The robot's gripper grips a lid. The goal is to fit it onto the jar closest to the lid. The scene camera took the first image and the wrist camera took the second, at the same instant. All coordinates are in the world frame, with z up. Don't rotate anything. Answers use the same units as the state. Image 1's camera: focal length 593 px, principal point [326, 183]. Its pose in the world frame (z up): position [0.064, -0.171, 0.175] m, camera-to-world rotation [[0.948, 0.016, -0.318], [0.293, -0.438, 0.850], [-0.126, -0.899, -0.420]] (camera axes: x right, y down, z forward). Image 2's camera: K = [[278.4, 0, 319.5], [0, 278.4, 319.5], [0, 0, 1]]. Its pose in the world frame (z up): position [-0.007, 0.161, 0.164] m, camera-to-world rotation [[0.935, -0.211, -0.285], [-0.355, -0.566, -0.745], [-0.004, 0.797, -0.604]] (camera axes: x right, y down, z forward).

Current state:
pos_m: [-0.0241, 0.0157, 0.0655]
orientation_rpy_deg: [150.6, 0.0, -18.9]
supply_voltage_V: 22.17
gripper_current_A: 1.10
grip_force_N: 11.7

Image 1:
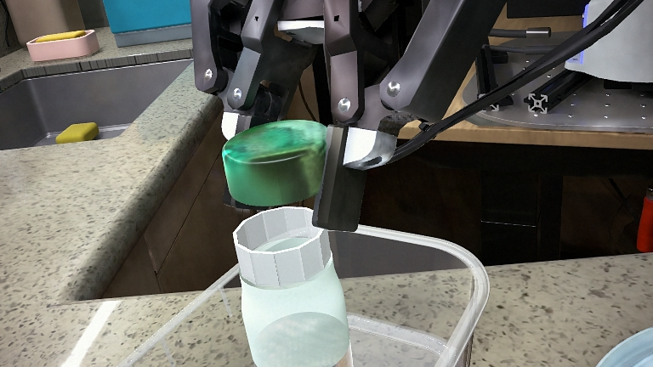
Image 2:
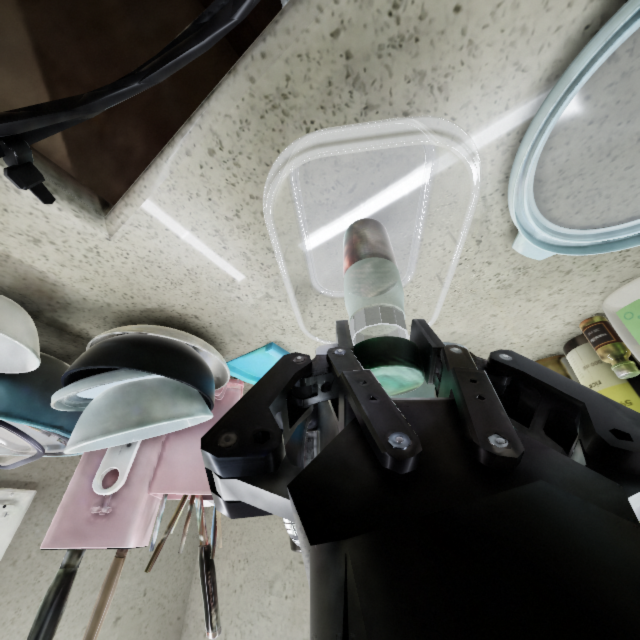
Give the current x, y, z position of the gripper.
[-0.0241, 0.0157, 0.0655]
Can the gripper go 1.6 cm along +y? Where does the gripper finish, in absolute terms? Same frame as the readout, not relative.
[-0.0241, 0.0317, 0.0655]
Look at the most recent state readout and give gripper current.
1.10 A
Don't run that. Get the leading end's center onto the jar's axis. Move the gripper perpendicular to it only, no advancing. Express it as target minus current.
[-0.0011, -0.0084, 0.0000]
